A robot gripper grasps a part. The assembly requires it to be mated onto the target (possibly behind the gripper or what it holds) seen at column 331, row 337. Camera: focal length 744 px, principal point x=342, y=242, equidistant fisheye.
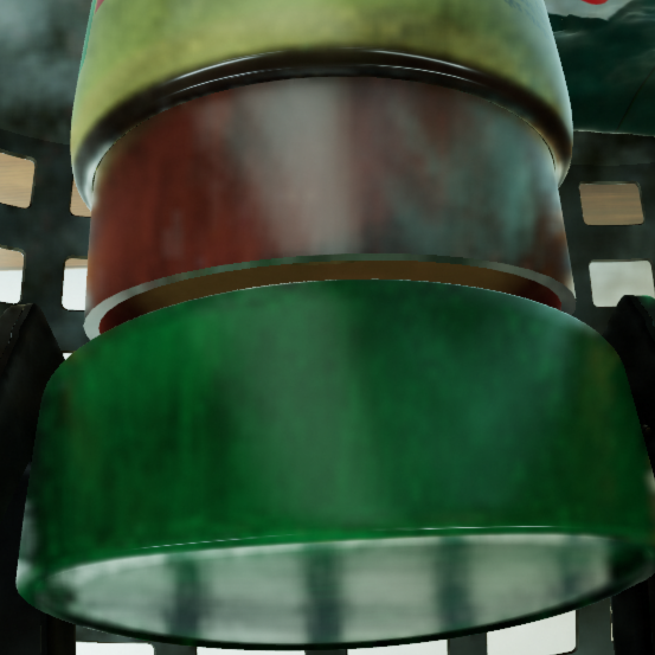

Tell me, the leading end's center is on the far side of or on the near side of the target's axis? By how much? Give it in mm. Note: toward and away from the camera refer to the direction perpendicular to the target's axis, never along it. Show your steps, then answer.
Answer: Leading end at x=336, y=443, target at x=331, y=337
Gap along the axis ≈ 13.2 mm
Pushed straight on, it lands at x=330, y=332
Its miss has a component of 4.7 px to the near side
Scale that way ≈ 1.98 px/mm
Offset = 4.7 / 1.98 = 2.4 mm
=> near side, 2.4 mm
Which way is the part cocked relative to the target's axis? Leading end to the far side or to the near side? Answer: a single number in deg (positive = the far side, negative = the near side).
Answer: 17
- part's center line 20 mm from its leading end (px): x=346, y=616
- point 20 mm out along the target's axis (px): x=339, y=502
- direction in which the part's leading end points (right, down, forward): [-0.05, -0.79, 0.61]
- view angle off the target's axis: 76°
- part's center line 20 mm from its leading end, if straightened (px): x=345, y=616
